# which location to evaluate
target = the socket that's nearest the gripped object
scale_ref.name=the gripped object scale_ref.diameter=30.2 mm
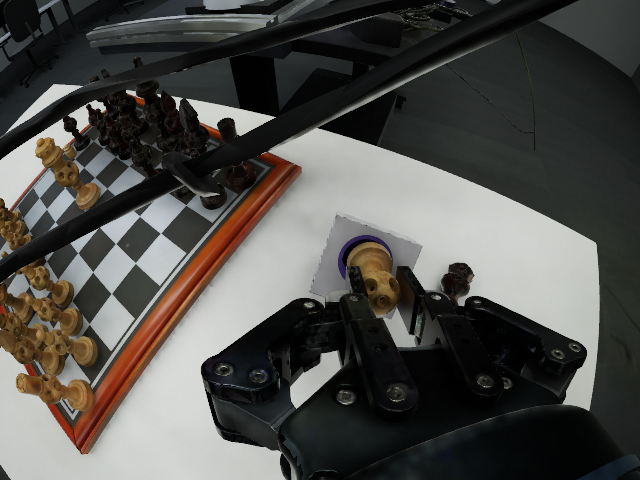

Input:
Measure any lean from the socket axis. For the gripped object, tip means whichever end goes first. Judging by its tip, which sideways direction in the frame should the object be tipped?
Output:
Right
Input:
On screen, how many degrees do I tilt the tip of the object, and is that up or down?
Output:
9°, down
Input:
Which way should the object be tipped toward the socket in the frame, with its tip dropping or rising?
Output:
dropping
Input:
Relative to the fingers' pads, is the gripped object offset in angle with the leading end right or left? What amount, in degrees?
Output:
right, 1°
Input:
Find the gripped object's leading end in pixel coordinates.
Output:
(369, 262)
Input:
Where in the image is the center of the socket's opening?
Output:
(365, 262)
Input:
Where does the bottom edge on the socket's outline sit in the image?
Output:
(364, 284)
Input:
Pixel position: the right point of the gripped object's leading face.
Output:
(390, 262)
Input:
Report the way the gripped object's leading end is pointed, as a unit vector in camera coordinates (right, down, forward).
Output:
[0.01, -0.31, 0.95]
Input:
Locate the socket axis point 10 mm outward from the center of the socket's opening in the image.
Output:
(366, 265)
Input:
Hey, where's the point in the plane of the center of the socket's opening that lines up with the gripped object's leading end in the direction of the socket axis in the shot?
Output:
(368, 261)
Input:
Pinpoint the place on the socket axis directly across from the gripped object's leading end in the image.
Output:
(366, 263)
